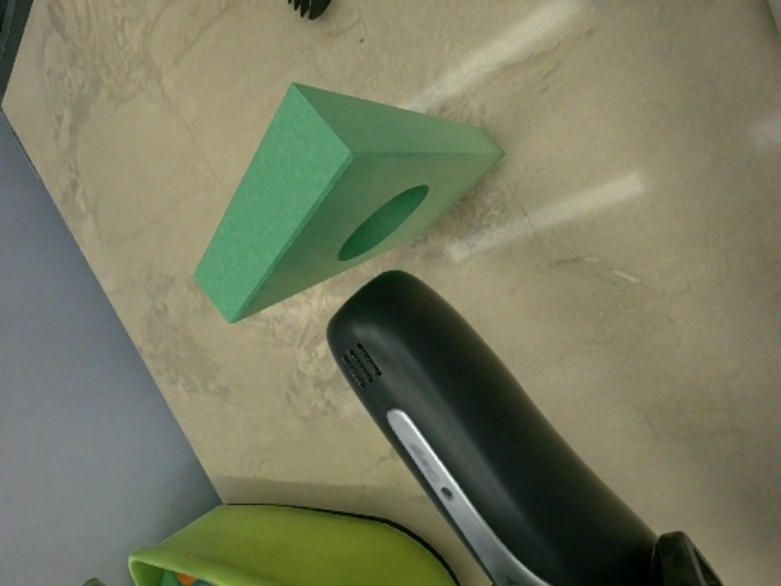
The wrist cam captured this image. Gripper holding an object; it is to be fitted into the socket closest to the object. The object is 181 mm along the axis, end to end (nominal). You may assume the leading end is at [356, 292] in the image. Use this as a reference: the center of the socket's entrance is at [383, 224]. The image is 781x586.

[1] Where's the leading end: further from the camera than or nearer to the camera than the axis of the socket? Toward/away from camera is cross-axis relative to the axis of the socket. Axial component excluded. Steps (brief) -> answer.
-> Leading end at [356, 292], socket at [383, 224]
Gap along the axis ≈ 11.4 mm
Pushed straight in, it lands at [329, 259]
Its miss has a component of 8.8 px nearer to the camera
Scale that way ≈ 0.85 px/mm
Offset = 8.8 / 0.85 = 10.4 mm
Answer: nearer
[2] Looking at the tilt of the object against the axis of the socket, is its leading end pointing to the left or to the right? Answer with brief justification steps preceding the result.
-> Leading end at [356, 292]
50 mm back along its center line: [486, 442]
If it were straight, that would be at [482, 446]
The difference has a component of 5.7 px to the right
At about 3.98 px/mm, that's 5.7 / 3.98 = 1.4 mm
Its back end leans asin(1.4 / 50) = 2° that way, so its leading end points to the left
Answer: left
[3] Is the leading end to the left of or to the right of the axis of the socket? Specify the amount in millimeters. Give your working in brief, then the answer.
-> Leading end at [356, 292], socket at [383, 224]
Gap along the axis ≈ 11.4 mm
Pushed straight in, it lands at [329, 259]
Its miss has a component of 63.8 px to the left
Scale that way ≈ 3.65 px/mm
Offset = 63.8 / 3.65 = 17.5 mm
Answer: 17.5 mm left
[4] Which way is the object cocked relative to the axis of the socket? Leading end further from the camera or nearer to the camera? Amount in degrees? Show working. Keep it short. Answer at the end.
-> If it were straight, the object would be seen about 83° from end-on
It's seen about 84° from end-on
Its back end leans 84 - 83 = 1° further from the camera, so its leading end points nearer to the camera
Answer: 1 degree nearer
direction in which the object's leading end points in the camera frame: [-0.66, -0.75, 0.05]
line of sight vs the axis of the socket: 77 degrees
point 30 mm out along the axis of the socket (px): [451, 305]
